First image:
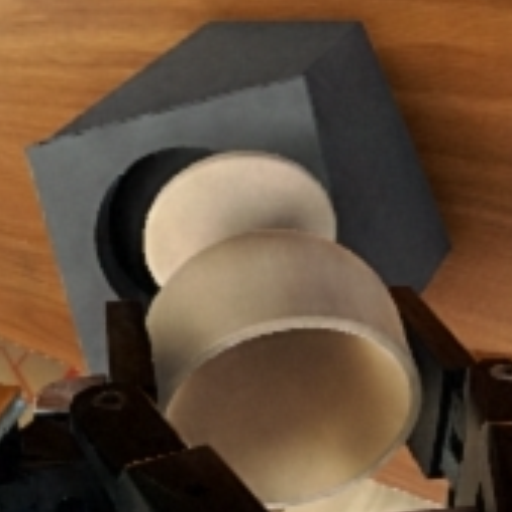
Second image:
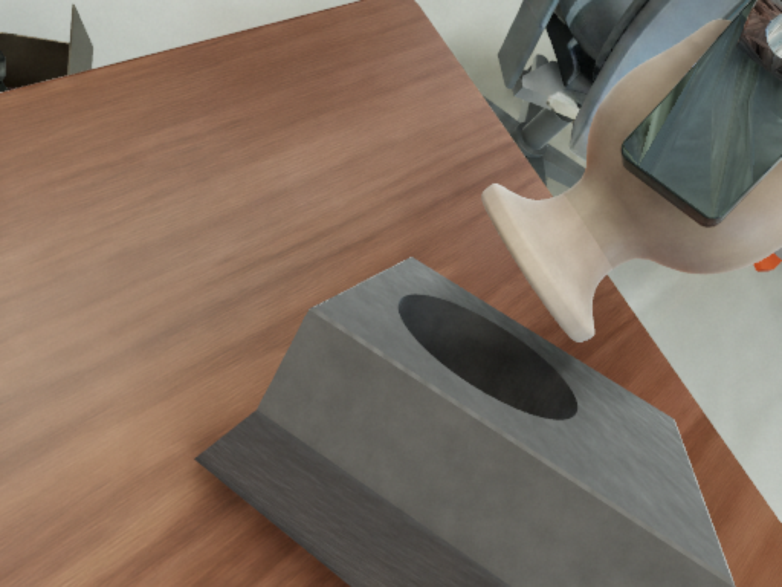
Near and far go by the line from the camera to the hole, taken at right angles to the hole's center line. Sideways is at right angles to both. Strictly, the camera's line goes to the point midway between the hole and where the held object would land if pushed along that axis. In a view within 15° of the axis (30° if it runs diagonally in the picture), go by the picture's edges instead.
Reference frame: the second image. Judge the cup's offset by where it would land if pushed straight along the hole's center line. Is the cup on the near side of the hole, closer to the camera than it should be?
No
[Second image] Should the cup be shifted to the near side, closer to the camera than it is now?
Yes
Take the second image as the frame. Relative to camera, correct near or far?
Near
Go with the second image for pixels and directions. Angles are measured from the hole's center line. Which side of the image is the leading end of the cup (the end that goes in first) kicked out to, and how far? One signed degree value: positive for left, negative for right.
25.6°
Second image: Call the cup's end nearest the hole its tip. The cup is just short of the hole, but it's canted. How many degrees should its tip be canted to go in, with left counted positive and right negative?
-25.6°
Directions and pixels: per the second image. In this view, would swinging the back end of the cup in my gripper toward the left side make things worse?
No
